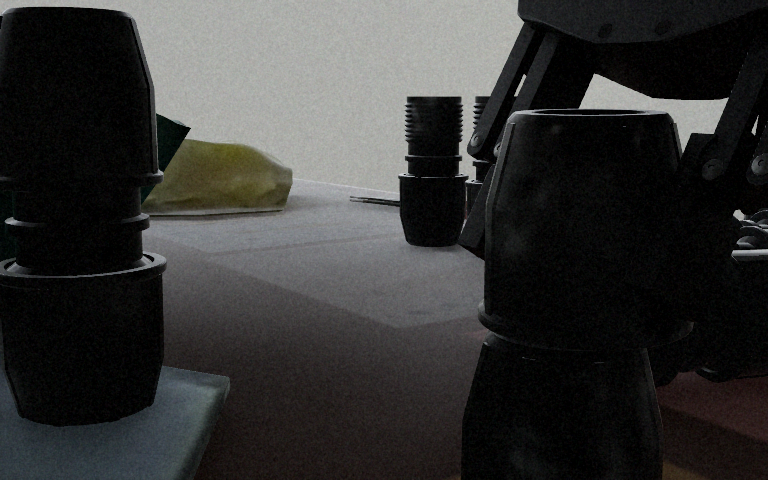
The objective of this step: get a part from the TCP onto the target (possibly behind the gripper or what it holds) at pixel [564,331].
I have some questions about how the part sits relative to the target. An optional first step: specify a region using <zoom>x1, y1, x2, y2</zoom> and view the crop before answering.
<zoom>368, 40, 768, 440</zoom>
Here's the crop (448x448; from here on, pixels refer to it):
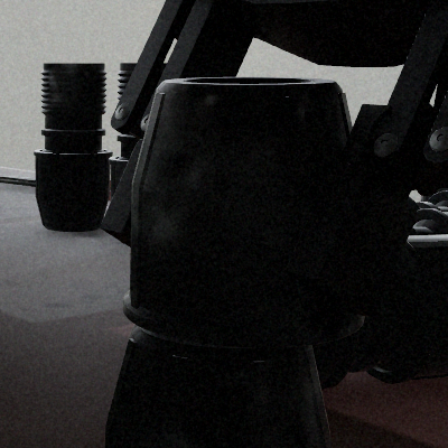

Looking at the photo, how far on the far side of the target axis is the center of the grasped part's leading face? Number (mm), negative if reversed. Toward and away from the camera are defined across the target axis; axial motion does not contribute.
4.1

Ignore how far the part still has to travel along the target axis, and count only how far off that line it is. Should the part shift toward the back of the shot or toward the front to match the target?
Toward the front

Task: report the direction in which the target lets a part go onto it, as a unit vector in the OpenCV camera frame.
[0.00, 0.99, 0.15]

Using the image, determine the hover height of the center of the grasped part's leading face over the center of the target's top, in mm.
1.9 mm

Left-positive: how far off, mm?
-3.9 mm

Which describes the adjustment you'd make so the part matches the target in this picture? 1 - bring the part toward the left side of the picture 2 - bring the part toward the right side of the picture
1

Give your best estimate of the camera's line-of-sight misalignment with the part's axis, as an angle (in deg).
75 degrees

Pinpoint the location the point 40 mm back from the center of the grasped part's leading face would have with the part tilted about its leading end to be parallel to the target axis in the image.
(247, 111)

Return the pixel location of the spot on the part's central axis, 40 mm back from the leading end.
(246, 112)

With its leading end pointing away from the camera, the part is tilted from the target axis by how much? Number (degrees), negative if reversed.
2

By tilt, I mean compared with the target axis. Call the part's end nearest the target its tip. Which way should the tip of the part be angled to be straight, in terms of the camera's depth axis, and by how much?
Toward the camera, 2°

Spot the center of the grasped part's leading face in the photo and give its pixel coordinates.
(240, 313)
